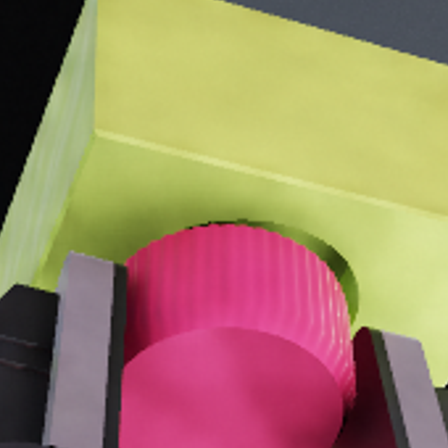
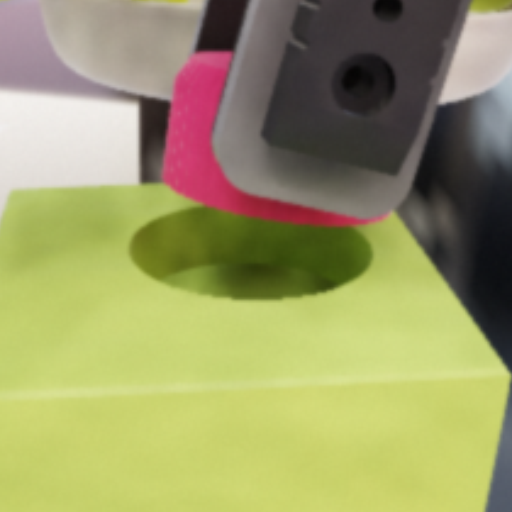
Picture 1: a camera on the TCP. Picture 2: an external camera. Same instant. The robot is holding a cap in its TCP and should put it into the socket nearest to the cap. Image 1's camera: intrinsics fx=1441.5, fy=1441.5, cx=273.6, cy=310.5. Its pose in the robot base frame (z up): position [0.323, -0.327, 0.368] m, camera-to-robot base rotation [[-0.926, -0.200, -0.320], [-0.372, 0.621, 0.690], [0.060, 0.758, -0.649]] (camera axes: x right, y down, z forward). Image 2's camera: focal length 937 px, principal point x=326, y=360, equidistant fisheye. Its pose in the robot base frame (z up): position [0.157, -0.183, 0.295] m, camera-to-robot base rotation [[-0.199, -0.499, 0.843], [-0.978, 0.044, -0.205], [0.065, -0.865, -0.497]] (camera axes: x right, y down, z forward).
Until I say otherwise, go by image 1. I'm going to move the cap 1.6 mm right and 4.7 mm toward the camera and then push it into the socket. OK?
Not yet. That move goes the wrong way. Swing the cap's back end 8 degrees away from the camera, pivoting on its leading end. Move the cap 1.6 mm right and 4.7 mm away from the camera. Then guide it straight in.
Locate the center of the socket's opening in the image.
x=235, y=306
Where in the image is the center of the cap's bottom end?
x=224, y=322
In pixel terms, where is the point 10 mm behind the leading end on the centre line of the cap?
x=224, y=378
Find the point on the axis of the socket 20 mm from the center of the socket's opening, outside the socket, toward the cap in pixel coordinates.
x=243, y=433
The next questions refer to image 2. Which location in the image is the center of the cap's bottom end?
x=277, y=189
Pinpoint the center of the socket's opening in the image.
x=251, y=245
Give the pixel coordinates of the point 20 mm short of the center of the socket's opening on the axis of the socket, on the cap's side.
x=256, y=95
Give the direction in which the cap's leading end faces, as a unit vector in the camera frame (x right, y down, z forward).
[-0.17, 0.90, 0.40]
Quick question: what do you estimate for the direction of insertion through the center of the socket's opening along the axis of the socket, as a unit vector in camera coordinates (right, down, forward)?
[-0.06, 0.87, 0.50]
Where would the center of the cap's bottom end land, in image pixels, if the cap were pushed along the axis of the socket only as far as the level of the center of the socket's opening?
x=275, y=235
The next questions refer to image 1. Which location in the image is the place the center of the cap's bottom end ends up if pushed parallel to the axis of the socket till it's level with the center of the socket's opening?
x=222, y=282
